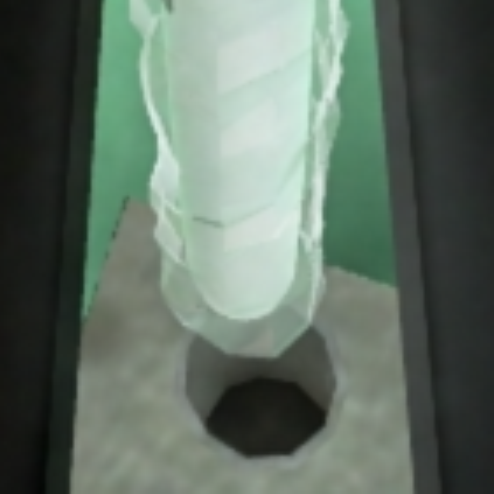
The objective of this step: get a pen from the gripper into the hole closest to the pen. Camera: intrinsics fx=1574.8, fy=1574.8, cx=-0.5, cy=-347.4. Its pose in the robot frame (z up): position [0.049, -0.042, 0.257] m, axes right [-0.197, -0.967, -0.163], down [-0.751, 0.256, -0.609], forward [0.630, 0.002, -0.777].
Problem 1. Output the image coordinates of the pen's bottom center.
(242, 279)

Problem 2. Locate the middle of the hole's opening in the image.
(259, 376)

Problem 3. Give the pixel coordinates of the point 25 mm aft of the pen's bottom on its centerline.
(240, 172)

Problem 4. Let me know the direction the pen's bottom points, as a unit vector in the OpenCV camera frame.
[0.12, 0.68, 0.72]

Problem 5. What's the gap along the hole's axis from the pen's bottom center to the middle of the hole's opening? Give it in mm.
Can't tell exactly when looking along the axis: roughly 17 to 38 mm. A side view would settle it.

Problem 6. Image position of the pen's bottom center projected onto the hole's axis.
(248, 297)

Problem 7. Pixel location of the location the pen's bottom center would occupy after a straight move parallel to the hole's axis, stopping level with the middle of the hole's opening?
(253, 360)

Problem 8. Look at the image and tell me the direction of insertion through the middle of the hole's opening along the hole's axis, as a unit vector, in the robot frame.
[0.00, 0.00, -1.00]

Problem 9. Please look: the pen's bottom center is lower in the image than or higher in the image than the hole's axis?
Higher

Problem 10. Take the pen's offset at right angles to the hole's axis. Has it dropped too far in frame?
No

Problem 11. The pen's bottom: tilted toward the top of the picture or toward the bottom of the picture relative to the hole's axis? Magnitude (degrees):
5° down

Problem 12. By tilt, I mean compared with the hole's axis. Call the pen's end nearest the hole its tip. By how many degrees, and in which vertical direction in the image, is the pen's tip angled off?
5° down

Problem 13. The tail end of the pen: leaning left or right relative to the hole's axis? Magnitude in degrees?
3° right

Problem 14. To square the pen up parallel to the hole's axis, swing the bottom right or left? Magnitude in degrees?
3° right

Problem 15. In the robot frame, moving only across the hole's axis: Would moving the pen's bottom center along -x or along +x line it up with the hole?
-x
